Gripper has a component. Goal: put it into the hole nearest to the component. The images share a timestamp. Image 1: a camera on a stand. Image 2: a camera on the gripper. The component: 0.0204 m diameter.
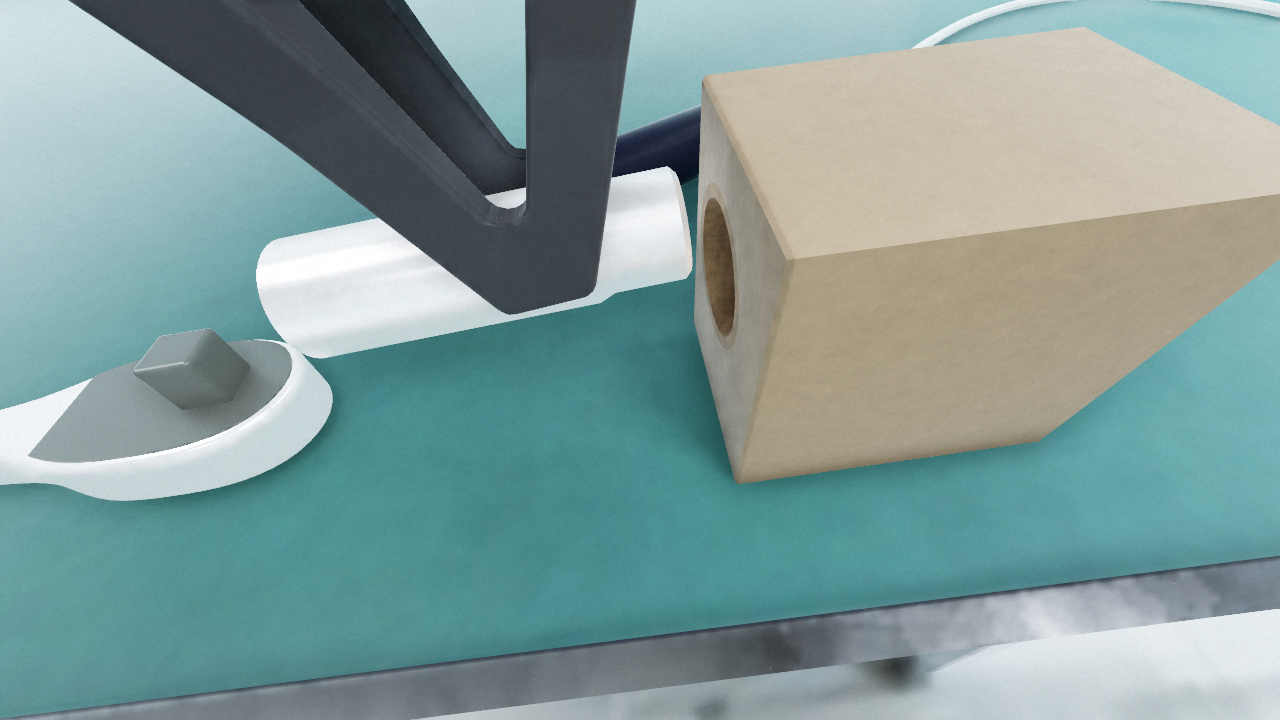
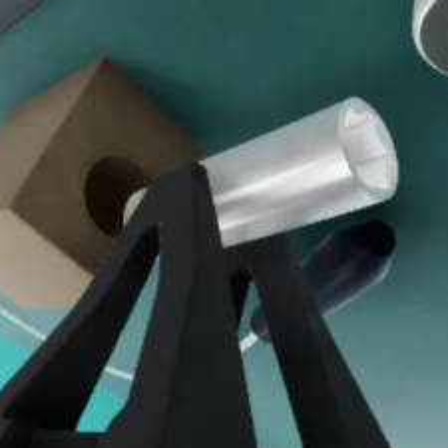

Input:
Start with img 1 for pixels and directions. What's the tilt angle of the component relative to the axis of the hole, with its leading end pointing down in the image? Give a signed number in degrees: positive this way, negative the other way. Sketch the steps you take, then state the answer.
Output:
Leading end at (682, 223)
50 mm back along its center line: (389, 282)
If it were straight, that would be at (379, 263)
The difference has a component of 20.3 px down in the image
At about 6.27 px/mm, that's 20.3 / 6.27 = 3.2 mm
Its back end leans asin(3.2 / 50) = 4° that way, so its leading end points up in the image
Answer: -4
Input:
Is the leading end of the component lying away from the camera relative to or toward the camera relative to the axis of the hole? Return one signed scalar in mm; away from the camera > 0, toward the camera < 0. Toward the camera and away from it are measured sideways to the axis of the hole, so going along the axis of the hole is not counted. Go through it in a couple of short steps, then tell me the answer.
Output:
Img 1: leading end at (682, 223), hole at (717, 269)
Img 2: leading end at (150, 224), hole at (120, 197)
Let g be the gap along the axis, d the offset away from img 1's camera, and s the offset downward in img 1
s ≈ -7.9 mm
In img 1 it looks 4.9 mm out along the axis: 0.98 g + 0.2 d + 0.01 s = 4.9
In img 2 it looks 5.1 mm out along the axis: 0.61 g + 0.78 d + 0.14 s = 5.1
Solving: g = 4.1 mm, d = 4.7 mm
Answer: 4.7
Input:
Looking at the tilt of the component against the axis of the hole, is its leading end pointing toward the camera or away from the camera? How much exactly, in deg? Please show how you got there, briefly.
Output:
Leading end at (682, 223)
50 mm back along its center line: (389, 282)
If it were straight, that would be at (379, 263)
The difference has a component of 4.5 px away from the camera
At about 2.98 px/mm, that's 4.5 / 2.98 = 1.5 mm
Its back end leans asin(1.5 / 50) = 2° that way, so its leading end points toward the camera
Answer: Toward, 2°
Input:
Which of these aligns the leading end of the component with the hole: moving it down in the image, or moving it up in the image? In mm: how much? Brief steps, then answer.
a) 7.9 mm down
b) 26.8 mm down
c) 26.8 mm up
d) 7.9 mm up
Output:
Leading end at (682, 223), hole at (717, 269)
Gap along the axis ≈ 4.1 mm
Pushed straight in, it lands at (706, 219)
Its miss has a component of 50.3 px up in the image
Scale that way ≈ 6.34 px/mm
Offset = 50.3 / 6.34 = 7.9 mm
Answer: a
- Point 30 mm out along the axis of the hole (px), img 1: (529, 294)
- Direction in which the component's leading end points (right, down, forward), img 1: [0.98, -0.19, -0.03]
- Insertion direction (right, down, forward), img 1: [0.99, -0.14, 0.02]
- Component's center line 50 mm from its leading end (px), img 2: (311, 170)
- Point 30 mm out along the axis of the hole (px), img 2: (202, 173)
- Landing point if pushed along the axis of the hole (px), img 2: (139, 227)
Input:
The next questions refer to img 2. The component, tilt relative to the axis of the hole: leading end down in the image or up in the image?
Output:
Down
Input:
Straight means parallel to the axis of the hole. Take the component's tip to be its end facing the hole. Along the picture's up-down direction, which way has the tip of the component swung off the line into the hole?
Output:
Downward
